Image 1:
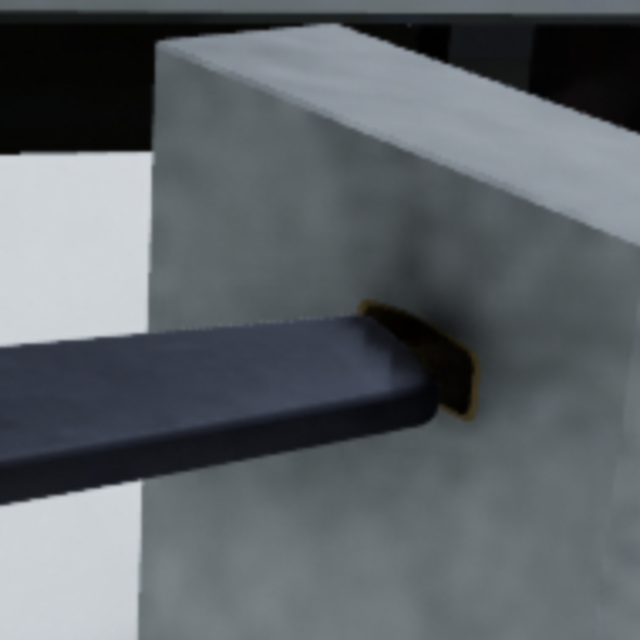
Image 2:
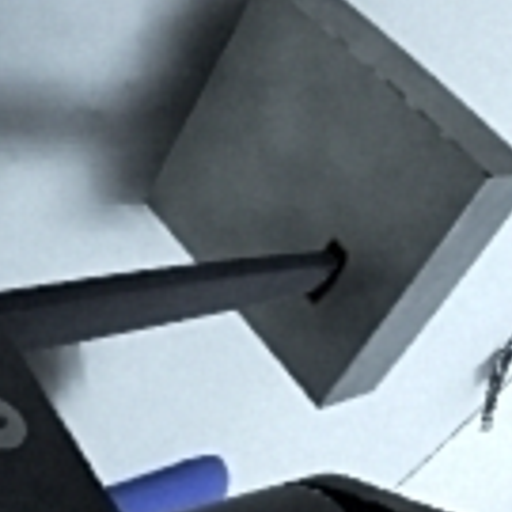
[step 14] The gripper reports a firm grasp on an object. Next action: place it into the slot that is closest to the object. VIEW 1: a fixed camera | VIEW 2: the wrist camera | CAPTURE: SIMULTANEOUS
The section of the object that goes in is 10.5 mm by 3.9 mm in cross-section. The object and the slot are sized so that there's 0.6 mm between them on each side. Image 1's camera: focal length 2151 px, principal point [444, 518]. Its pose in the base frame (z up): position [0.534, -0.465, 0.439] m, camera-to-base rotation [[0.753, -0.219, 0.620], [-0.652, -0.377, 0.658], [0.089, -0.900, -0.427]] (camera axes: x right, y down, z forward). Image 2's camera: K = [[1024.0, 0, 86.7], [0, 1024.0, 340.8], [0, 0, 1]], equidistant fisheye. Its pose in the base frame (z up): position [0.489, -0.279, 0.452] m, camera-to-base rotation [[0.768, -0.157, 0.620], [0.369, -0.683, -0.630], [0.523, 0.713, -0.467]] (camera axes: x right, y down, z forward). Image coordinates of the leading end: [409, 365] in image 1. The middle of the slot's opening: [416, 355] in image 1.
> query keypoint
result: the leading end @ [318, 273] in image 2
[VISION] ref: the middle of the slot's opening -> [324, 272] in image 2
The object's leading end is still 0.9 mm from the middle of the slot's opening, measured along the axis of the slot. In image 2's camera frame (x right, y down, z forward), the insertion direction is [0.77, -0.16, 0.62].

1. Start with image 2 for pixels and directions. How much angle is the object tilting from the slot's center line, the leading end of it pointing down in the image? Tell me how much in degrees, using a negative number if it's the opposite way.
0
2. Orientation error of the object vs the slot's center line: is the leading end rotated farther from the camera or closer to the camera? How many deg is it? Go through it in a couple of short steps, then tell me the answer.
If it were straight, the object would be seen about 38° from end-on
It's seen about 33° from end-on
Its back end leans 38 - 33 = 5° closer to the camera, so its leading end points farther from the camera
Answer: farther, 5°
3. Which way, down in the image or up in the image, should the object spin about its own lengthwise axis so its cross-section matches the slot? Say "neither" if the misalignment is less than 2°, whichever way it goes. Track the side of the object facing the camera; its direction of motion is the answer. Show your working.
Across its leading end, its midline runs from [313, 264] to [324, 282]
Matched to the slot, that would run from [311, 265] to [326, 281]
So it's rolled about 14° down in the image
Answer: up
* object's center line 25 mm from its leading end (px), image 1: [80, 407]
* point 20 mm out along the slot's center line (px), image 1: [172, 410]
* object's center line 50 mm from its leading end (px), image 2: [111, 308]
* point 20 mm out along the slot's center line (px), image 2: [246, 287]
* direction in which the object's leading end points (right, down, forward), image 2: [0.71, -0.14, 0.69]
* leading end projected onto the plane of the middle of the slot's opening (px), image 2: [321, 272]
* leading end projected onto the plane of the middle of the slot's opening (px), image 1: [419, 363]
